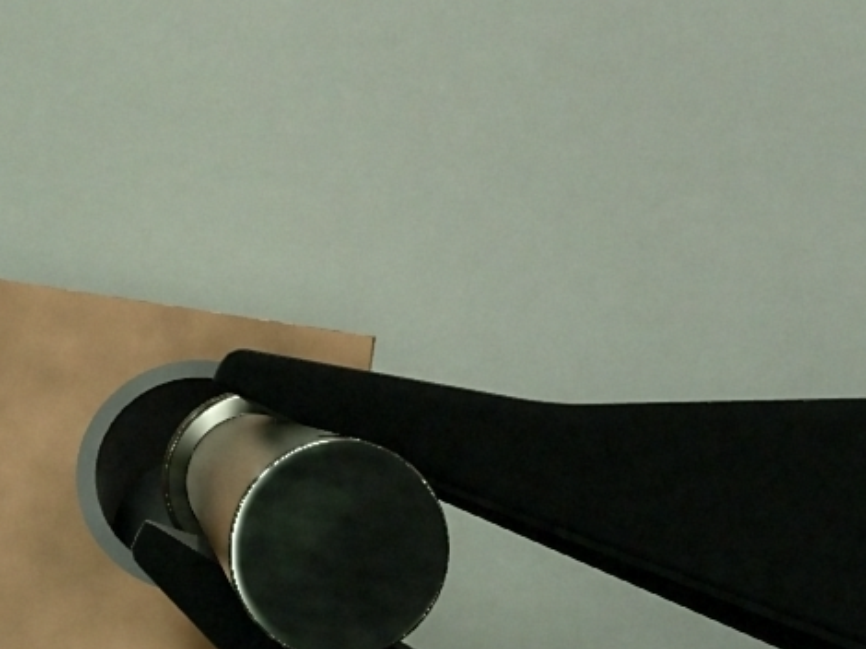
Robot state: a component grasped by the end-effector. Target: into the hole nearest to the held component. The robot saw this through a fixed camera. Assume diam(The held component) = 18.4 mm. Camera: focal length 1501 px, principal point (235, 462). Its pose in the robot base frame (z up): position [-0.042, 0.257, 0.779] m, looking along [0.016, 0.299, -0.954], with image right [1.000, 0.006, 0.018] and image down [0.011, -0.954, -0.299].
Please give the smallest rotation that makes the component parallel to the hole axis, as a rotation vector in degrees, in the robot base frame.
[-21, -3, 0]
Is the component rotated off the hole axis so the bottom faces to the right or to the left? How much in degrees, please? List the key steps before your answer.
Bottom at (251, 479)
50 mm back along its center line: (313, 529)
If it were straight, that would be at (271, 274)
The difference has a component of 50.0 px to the right
At about 14.4 px/mm, that's 50.0 / 14.4 = 3.5 mm
Its top leans asin(3.5 / 50) = 4° that way, so its bottom points to the left
Answer: Left, 4°
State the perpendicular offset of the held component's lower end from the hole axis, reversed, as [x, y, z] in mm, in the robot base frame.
[-5.5, 1.6, 0.0]
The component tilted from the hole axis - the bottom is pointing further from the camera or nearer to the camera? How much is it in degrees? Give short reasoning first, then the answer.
Bottom at (251, 479)
50 mm back along its center line: (313, 529)
If it were straight, that would be at (271, 274)
The difference has a component of 237.0 px nearer to the camera
At about 13.56 px/mm, that's 237.0 / 13.56 = 17.5 mm
Its top leans asin(17.5 / 50) = 20° that way, so its bottom points further from the camera
Answer: Further, 20°
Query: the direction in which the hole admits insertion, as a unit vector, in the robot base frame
[0.00, 0.00, -1.00]
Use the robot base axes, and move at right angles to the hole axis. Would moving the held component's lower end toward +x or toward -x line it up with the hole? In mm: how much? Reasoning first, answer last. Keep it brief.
Move to the right ≈ -5.5 mm, along [1.00, -0.03, 0.00]
Move further from the camera ≈ 1.5 mm, along [0.03, 1.00, 0.00]
x: -5.5 × 1.0 + 1.5 × 0.03 = -5.5 mm
Answer: -x, 5.5 mm
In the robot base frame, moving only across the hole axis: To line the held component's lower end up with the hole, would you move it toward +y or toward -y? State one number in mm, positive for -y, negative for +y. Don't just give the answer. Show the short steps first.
Move to the right ≈ -5.5 mm, along [1.00, -0.03, 0.00]
Move further from the camera ≈ 1.5 mm, along [0.03, 1.00, 0.00]
y: -5.5 × -0.03 + 1.5 × 1.0 = 1.7 mm
Answer: -1.7
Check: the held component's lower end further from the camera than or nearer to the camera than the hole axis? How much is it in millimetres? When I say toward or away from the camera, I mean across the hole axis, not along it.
Nearer, 1.5 mm
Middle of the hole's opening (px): (198, 474)
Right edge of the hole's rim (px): (301, 478)
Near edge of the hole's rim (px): (193, 574)
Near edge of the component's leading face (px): (245, 569)
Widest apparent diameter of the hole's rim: 206 px
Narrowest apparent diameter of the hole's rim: 196 px
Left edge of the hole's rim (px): (95, 470)
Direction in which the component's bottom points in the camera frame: [-0.07, -0.06, 1.00]
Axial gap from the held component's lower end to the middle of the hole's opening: 3.5 mm
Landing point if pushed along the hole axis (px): (250, 489)
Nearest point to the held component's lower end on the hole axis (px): (198, 464)
